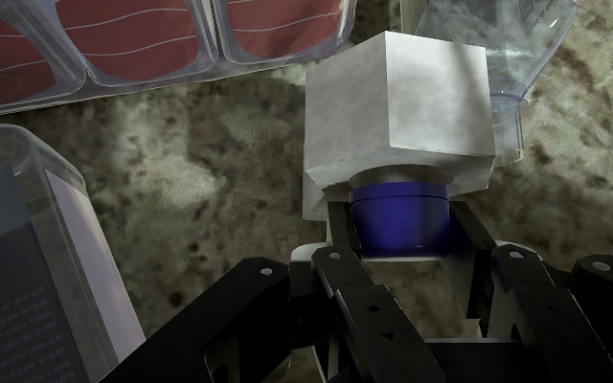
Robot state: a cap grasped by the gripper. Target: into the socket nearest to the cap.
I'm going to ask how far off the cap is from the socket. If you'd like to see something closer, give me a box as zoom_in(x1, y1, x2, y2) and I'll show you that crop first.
zoom_in(270, 80, 480, 290)
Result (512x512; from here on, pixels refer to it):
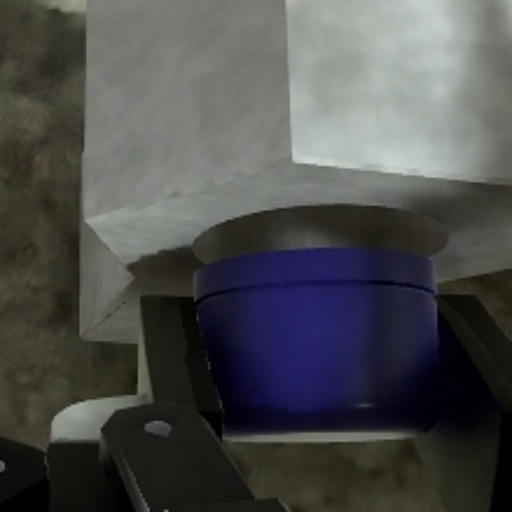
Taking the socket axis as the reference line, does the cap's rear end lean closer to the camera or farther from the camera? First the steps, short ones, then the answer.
If it were straight, the cap would be seen about 74° from end-on
It's seen about 79° from end-on
Its rear end leans 79 - 74 = 5° farther from the camera, so its leading end points closer to the camera
Answer: farther
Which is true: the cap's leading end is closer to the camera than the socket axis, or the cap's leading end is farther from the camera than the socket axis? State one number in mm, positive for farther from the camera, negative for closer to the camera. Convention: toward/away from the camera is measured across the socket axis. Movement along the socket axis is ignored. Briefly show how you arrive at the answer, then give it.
Leading end at (311, 272), socket at (318, 245)
Gap along the axis ≈ 3.1 mm
Pushed straight in, it lands at (310, 250)
Its miss has a component of 4.1 px farther from the camera
Scale that way ≈ 2.19 px/mm
Offset = 4.1 / 2.19 = 1.9 mm
Answer: 1.9
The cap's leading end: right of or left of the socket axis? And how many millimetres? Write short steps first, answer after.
Leading end at (311, 272), socket at (318, 245)
Gap along the axis ≈ 3.1 mm
Pushed straight in, it lands at (310, 250)
Its miss has a component of 7.8 px left
Scale that way ≈ 7.62 px/mm
Offset = 7.8 / 7.62 = 1.0 mm
Answer: left, 1.0 mm
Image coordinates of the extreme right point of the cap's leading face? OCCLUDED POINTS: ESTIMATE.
(434, 266)
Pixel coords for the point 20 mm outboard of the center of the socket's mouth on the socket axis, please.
(325, 394)
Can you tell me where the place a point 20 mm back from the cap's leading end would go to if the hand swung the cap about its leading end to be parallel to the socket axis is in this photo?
(318, 421)
